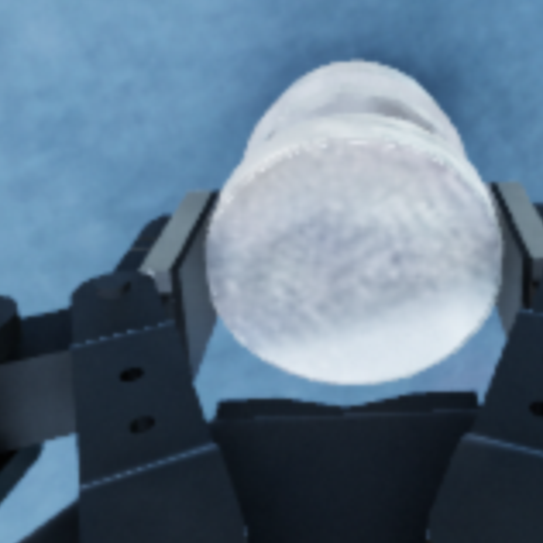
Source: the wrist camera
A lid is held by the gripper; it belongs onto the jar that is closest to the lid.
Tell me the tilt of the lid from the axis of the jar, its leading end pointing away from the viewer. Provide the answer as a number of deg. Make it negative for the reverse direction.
-7
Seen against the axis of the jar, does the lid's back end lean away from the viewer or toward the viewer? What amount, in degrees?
Away, 7 degrees
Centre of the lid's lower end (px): x=355, y=239
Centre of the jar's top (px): x=355, y=196
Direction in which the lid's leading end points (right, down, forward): [-0.04, -0.41, 0.91]
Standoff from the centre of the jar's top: 21.4 mm
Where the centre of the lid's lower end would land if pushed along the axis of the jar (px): x=356, y=197
